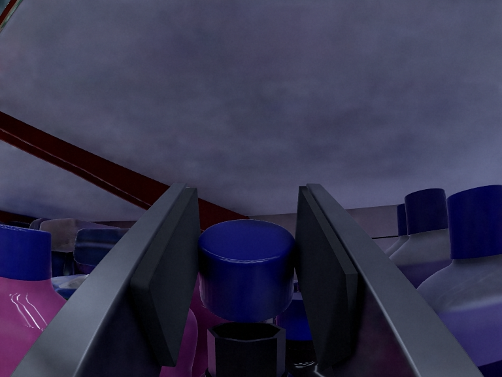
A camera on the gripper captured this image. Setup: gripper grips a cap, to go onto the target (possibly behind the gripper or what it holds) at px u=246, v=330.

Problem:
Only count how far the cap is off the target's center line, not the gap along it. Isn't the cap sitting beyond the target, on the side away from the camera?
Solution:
Yes
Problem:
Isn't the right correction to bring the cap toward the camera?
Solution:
Yes
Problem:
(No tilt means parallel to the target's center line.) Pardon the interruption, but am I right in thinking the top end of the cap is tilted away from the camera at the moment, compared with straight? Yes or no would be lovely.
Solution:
No
